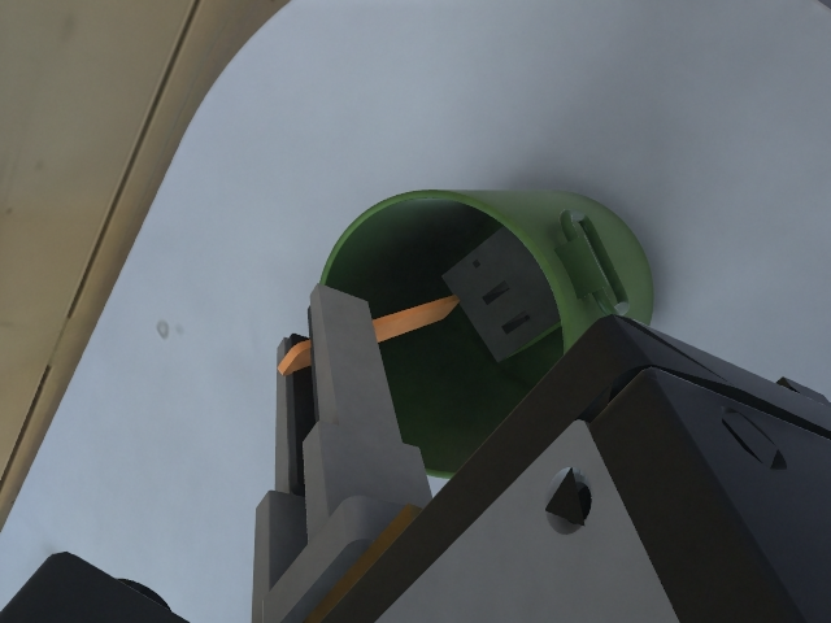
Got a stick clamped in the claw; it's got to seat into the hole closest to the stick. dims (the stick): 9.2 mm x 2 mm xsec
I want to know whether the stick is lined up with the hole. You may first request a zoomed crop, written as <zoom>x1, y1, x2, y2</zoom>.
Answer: <zoom>370, 210, 530, 370</zoom>
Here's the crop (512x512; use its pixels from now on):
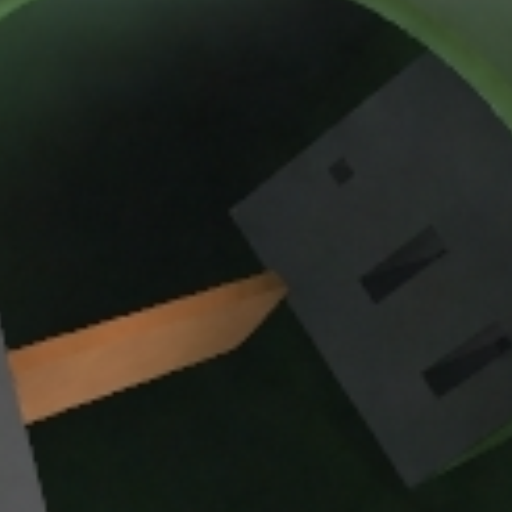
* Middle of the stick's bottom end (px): (259, 308)
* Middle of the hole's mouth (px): (403, 265)
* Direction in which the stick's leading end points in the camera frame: [0.53, -0.17, 0.83]
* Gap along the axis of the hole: 25.1 mm
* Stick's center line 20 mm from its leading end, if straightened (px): (152, 341)
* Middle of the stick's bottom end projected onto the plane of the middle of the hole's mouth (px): (372, 272)

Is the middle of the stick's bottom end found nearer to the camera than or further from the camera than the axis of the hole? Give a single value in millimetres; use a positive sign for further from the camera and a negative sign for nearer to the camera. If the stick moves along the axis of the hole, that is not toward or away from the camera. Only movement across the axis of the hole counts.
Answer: 3.7

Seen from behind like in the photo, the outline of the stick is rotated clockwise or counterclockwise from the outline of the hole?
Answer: counterclockwise

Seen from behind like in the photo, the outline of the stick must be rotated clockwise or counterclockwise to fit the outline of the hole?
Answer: clockwise

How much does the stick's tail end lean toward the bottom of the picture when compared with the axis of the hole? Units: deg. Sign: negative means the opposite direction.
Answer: 1
